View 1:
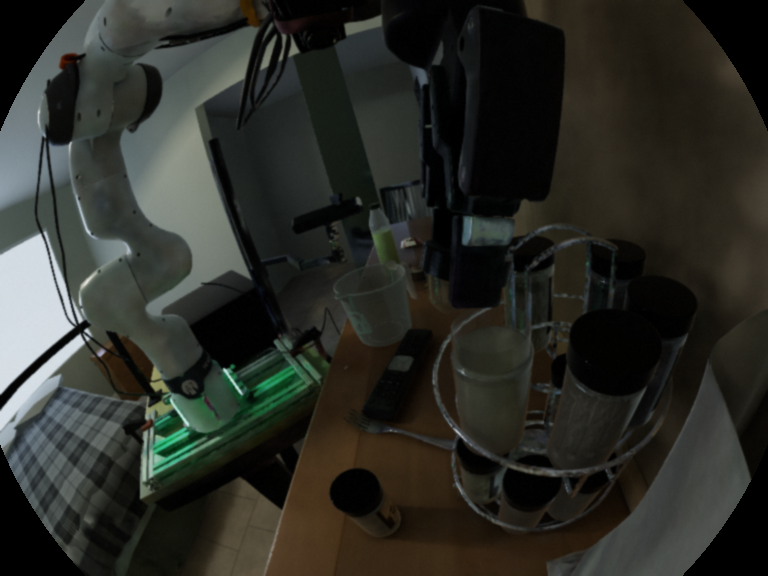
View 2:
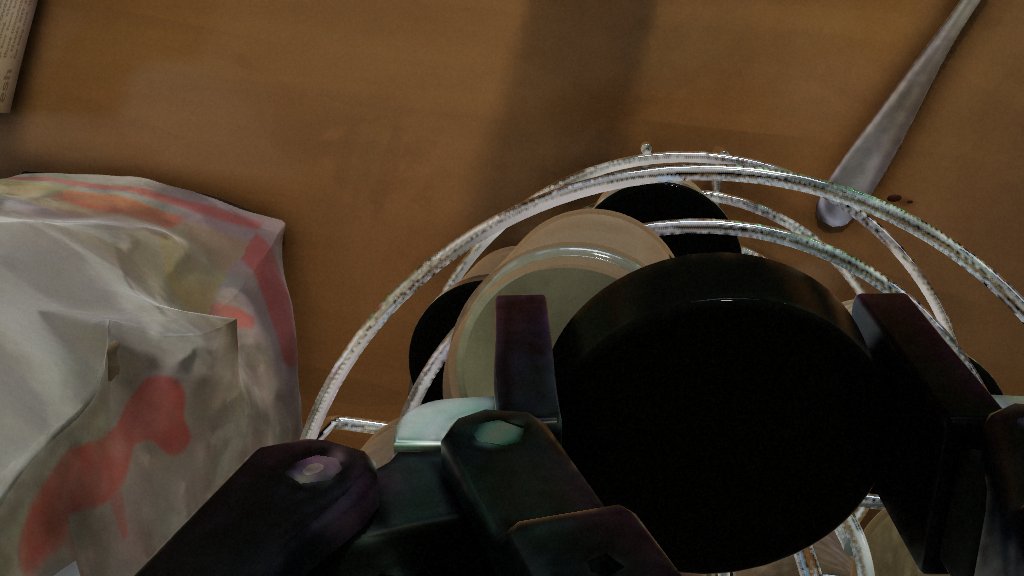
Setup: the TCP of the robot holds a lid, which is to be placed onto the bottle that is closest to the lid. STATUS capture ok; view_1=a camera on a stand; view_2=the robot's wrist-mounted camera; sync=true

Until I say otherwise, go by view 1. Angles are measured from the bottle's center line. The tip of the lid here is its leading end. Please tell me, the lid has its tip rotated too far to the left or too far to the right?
Too far to the left.
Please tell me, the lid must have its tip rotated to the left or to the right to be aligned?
To the right.
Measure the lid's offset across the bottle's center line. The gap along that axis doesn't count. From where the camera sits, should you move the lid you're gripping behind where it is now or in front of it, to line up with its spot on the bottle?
In front
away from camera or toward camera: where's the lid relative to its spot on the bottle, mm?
away from camera, 18 mm
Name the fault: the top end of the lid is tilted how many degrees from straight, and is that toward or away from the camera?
12 degrees away from the camera
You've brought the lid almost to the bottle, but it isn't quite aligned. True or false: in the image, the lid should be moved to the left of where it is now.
False
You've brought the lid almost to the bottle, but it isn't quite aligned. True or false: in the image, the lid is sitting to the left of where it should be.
True
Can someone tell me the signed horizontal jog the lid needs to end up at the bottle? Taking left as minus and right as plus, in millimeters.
+10 mm
